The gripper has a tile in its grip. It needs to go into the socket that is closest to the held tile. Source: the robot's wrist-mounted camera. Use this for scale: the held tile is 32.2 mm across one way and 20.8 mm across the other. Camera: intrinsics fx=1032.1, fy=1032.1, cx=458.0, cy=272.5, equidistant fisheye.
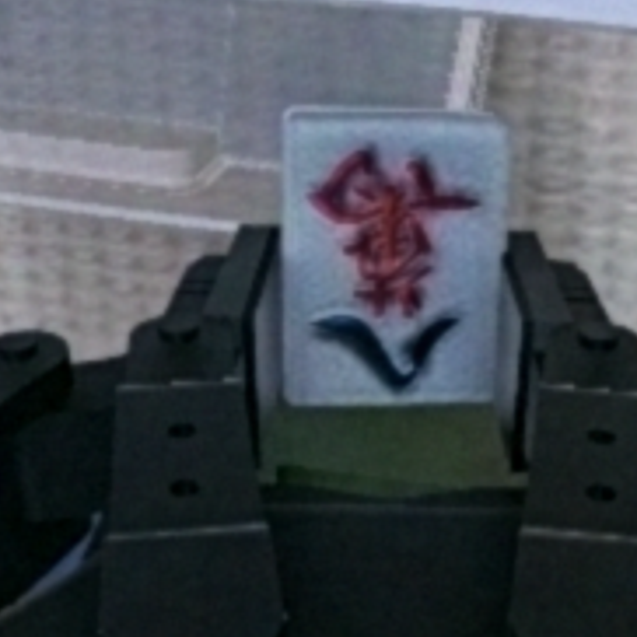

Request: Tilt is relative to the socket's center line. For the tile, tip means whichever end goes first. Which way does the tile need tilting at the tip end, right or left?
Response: Left

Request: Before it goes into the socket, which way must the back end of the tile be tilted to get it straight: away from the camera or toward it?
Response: The back end must be tilted 11° toward the camera.

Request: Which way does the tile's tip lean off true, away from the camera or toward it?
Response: Toward

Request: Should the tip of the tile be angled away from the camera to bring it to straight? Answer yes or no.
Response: yes
